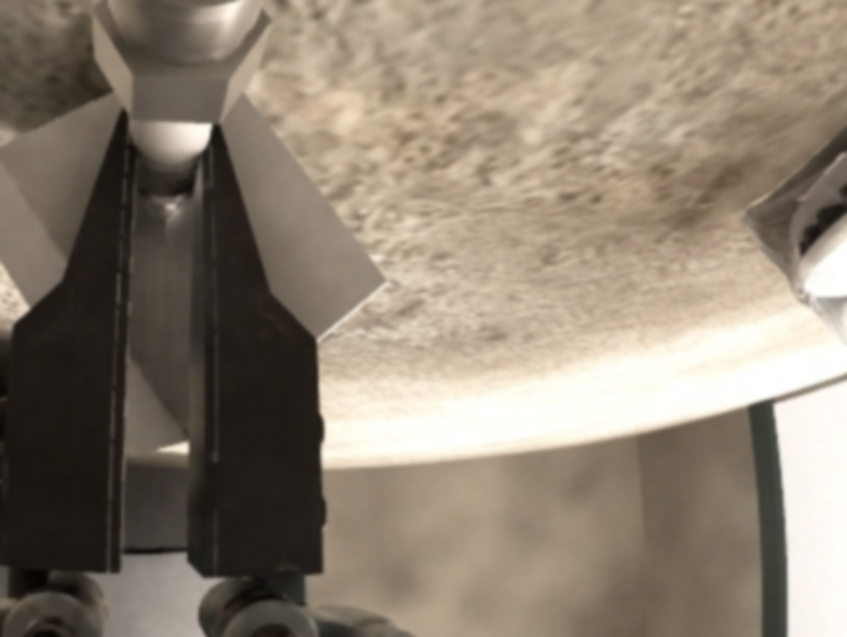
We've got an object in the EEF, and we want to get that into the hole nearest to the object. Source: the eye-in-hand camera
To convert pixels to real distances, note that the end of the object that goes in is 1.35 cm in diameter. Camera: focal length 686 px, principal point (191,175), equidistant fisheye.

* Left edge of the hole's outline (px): (164,230)
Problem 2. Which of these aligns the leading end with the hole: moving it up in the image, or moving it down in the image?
Down
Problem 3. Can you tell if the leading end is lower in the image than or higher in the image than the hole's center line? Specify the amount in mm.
Higher, 3.5 mm
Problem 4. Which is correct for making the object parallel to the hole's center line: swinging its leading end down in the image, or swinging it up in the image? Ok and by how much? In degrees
Up, 1°
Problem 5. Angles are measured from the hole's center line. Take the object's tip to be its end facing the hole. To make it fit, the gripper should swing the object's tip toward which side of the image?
Left
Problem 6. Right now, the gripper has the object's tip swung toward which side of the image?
Right
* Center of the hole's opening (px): (210,235)
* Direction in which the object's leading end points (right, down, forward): [-0.08, 0.47, 0.88]
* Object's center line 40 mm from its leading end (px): (179,39)
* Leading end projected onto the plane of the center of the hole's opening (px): (158,209)
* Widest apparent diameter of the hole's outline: 93 px
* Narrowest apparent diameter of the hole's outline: 82 px
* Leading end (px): (162,202)
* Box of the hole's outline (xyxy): [164, 192, 254, 279]
